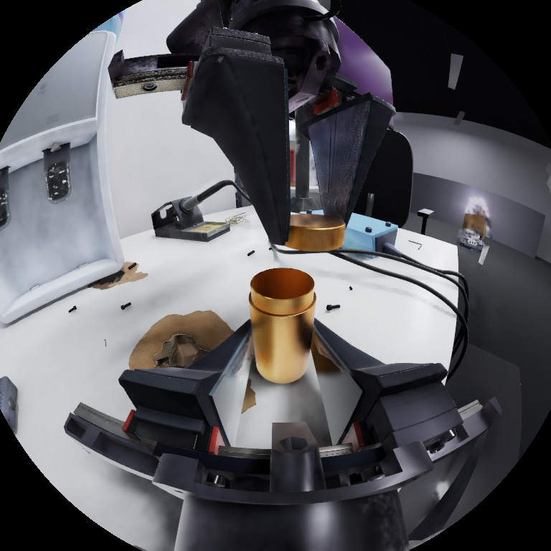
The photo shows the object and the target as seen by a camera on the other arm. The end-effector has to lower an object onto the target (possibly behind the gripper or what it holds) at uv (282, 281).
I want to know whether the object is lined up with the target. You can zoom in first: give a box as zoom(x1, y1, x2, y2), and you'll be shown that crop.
zoom(150, 170, 350, 370)
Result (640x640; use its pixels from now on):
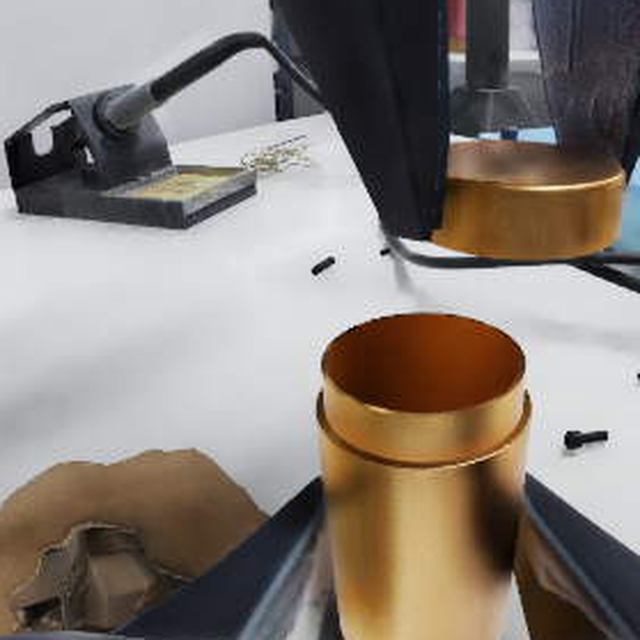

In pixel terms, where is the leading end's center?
[514, 222]

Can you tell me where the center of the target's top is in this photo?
[423, 357]

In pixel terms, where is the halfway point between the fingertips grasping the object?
[517, 227]

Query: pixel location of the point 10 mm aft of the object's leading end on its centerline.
[516, 160]

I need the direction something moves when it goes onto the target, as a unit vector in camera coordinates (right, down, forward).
[0.02, 0.88, 0.47]

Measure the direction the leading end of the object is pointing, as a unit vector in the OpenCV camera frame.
[0.02, 0.89, 0.46]

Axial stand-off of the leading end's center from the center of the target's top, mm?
16.4 mm

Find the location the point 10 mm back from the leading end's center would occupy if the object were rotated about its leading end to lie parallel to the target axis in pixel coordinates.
[516, 160]

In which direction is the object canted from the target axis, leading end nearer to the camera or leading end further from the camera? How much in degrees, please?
nearer, 1°

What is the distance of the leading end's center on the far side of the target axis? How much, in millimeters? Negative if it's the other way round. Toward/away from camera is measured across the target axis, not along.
14.6

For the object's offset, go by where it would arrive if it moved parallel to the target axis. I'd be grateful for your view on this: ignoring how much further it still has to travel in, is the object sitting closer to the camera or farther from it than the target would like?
farther

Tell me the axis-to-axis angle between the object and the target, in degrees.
1°
